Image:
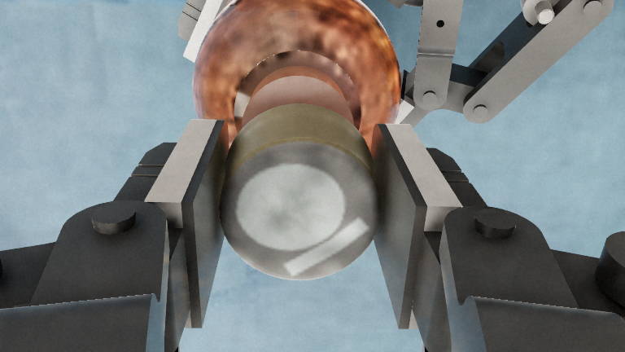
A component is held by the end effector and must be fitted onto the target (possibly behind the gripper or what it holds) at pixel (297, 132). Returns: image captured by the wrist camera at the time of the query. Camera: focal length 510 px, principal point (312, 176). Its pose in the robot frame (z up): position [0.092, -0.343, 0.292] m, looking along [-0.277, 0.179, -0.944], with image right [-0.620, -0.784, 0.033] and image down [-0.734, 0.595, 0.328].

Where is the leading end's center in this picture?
(299, 173)

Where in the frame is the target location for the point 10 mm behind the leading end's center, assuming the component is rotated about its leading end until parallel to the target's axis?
(299, 190)

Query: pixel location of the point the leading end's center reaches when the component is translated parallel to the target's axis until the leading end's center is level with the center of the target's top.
(299, 162)

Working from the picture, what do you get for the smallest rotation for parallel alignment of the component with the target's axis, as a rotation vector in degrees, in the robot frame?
[3, 5, 0]

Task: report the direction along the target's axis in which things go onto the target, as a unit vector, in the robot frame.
[0.00, 0.00, -1.00]

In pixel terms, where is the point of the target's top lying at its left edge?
(240, 134)

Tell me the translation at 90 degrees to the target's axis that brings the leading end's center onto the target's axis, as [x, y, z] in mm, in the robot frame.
[5.4, -4.0, 0.0]

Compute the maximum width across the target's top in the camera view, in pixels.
114

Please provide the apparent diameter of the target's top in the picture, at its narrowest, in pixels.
110

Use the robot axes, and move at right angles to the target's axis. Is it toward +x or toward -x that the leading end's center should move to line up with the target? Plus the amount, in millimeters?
5.4 mm +x

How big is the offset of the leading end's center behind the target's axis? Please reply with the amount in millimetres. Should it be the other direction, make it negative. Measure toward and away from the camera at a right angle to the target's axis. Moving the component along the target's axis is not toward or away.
+6.7

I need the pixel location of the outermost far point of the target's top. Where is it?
(299, 186)

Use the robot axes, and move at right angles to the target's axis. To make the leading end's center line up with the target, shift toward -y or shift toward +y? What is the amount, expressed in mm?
4.0 mm -y

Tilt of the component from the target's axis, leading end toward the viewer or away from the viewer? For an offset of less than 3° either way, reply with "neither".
toward

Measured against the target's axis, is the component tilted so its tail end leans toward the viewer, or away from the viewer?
away

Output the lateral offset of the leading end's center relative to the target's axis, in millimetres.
6.7
